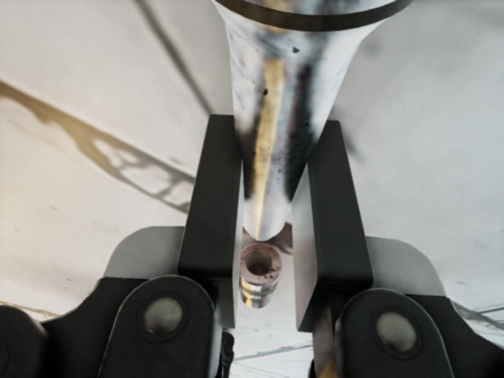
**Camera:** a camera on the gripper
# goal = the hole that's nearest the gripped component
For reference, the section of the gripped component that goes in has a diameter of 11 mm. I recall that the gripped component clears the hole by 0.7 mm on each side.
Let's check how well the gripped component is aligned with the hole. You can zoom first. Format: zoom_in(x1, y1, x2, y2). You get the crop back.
zoom_in(130, 130, 340, 340)
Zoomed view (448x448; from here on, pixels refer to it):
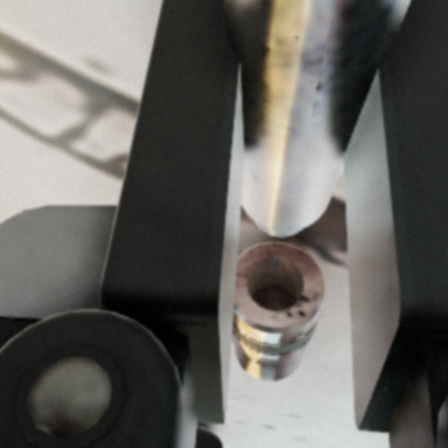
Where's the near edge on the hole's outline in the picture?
x=273, y=310
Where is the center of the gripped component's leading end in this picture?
x=281, y=206
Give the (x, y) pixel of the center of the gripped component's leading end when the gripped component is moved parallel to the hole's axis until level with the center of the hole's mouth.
x=273, y=289
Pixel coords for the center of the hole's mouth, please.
x=275, y=283
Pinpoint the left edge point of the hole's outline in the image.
x=246, y=280
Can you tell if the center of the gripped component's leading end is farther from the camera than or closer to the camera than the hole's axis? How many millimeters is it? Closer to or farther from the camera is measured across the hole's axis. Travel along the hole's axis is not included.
Closer, 1.5 mm
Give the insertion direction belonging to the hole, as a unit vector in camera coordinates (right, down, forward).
[-0.02, 0.62, 0.79]
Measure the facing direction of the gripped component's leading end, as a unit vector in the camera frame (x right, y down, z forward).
[-0.01, 0.36, 0.93]
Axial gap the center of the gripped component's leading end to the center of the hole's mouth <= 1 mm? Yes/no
No
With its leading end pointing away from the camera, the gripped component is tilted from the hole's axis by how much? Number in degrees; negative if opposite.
17
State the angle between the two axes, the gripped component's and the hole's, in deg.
17°
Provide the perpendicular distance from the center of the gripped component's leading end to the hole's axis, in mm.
1.5 mm
